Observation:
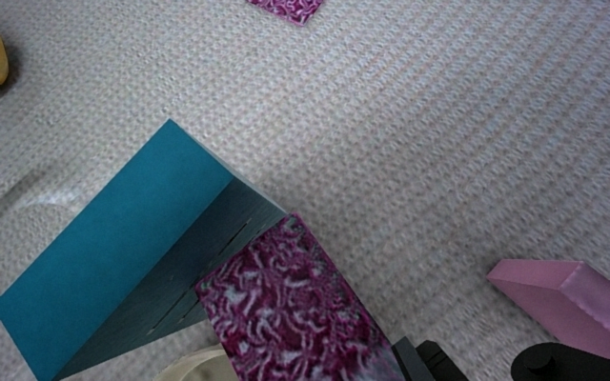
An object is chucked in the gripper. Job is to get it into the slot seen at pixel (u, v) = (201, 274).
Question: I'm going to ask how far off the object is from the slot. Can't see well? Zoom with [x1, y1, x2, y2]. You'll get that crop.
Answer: [80, 11, 450, 381]
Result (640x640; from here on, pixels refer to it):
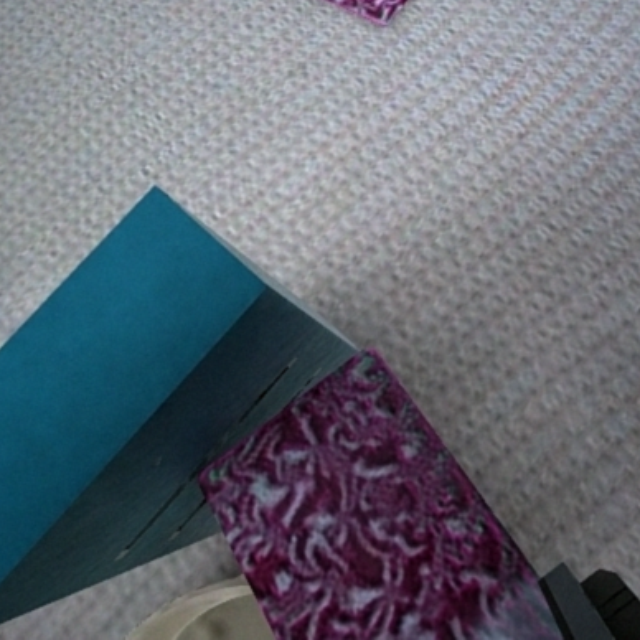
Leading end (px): [283, 409]
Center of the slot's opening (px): [209, 456]
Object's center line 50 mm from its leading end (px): [393, 593]
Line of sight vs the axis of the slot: 71.3 degrees
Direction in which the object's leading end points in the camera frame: [-0.56, -0.74, 0.37]
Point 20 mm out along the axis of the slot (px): [262, 513]
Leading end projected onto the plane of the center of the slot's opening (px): [268, 395]
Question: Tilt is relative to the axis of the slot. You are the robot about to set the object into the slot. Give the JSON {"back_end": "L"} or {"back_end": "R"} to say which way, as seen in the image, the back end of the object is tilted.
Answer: {"back_end": "L"}
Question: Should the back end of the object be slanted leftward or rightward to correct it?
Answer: It should be slanted rightward.
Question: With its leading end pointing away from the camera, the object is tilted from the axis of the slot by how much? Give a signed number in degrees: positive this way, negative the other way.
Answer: 1.7
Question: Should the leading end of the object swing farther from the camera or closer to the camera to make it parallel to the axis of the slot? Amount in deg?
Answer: Closer, 1.7 degrees
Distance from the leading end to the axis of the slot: 20.6 mm
